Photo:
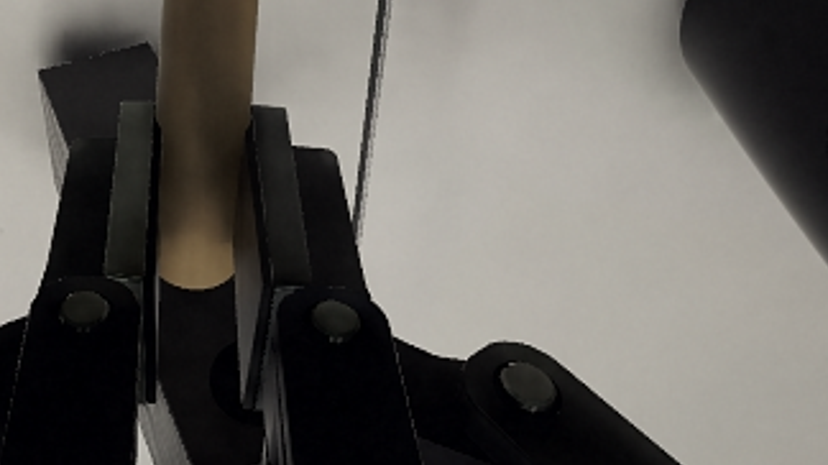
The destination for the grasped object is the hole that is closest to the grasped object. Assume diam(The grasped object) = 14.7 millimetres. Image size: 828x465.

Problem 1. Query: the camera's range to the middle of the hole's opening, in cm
16.8 cm
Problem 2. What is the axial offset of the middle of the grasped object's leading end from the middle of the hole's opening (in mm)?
26.6
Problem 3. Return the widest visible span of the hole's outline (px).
93
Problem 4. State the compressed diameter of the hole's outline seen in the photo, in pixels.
84
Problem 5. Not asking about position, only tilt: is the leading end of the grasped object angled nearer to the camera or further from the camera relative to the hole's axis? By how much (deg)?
5° nearer
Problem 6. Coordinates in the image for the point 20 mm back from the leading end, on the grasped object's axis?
(200, 156)
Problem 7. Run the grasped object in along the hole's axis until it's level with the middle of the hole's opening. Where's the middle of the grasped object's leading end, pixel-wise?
(196, 350)
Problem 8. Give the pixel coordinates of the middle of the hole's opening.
(254, 380)
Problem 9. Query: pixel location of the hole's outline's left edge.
(209, 378)
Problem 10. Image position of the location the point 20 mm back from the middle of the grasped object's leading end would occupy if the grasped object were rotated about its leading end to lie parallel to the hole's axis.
(191, 164)
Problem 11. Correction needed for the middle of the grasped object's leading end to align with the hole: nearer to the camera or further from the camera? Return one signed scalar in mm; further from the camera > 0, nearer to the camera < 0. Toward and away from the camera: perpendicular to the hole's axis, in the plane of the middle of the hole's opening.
-5.2
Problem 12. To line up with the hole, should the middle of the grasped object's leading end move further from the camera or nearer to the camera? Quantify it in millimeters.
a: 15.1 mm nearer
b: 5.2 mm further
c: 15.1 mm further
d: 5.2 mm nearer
d
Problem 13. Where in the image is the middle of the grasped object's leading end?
(193, 252)
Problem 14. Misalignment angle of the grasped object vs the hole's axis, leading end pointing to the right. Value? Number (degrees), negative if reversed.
-4
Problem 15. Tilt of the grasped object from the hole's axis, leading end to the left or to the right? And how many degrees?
4° left
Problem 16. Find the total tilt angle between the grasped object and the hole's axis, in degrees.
6
